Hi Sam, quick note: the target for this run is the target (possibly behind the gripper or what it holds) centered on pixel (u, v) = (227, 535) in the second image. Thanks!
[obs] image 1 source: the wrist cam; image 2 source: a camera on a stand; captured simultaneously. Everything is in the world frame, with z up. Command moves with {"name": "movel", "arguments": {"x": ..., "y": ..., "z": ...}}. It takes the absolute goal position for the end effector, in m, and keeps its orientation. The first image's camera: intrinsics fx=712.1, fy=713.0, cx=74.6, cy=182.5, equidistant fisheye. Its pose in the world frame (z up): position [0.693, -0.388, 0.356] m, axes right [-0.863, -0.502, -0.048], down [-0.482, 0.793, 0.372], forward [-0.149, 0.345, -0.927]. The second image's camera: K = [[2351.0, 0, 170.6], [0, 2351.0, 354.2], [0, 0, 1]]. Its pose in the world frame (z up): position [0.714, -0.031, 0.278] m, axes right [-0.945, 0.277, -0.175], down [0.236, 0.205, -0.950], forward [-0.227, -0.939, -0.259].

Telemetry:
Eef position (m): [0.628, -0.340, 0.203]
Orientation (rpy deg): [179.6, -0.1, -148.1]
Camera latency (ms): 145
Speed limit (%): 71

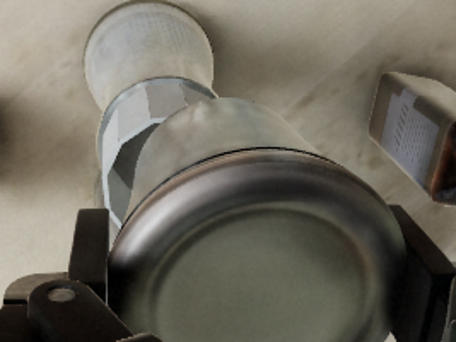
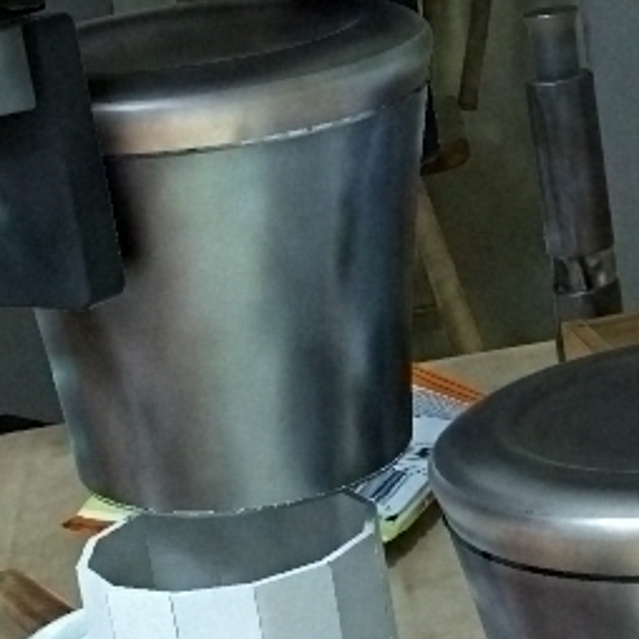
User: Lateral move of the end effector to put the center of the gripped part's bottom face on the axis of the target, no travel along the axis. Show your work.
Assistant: Now at [0.628, -0.340, 0.203]
Move by [0.008, 0.011, 0.000]
x: 0.628 + 0.008 = 0.636
y: -0.340 + 0.011 = -0.329
z: 0.203 + 0.000 = 0.203
So: {"name": "movel", "arguments": {"x": 0.636, "y": -0.329, "z": 0.203}}
